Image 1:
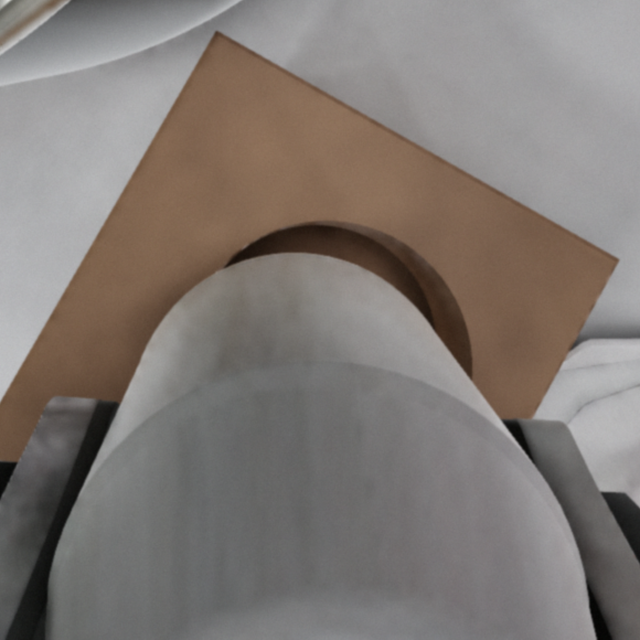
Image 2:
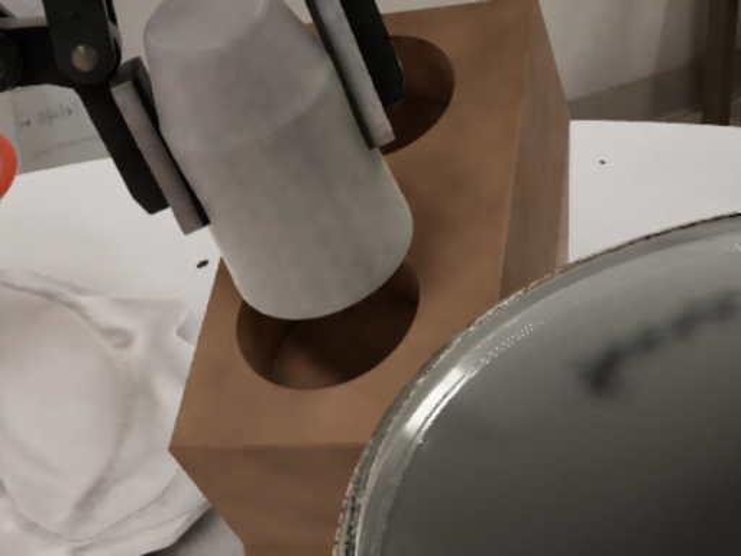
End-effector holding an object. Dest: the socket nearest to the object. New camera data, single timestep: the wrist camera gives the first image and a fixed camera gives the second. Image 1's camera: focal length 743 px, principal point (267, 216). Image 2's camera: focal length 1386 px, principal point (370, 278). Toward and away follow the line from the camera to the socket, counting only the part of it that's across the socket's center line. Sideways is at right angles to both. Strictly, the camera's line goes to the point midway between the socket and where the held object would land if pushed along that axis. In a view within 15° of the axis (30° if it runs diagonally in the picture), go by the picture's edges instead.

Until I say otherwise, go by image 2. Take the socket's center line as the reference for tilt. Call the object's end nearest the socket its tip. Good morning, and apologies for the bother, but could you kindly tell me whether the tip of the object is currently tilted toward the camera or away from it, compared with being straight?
Toward

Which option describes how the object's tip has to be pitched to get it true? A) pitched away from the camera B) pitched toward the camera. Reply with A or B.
A

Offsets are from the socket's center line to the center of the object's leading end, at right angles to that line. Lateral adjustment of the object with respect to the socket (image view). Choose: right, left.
Left

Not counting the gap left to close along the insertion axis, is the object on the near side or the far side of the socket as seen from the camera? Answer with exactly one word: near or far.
far

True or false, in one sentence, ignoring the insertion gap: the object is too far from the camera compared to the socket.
True, it is too far from the camera.

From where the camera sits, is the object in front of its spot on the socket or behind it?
behind
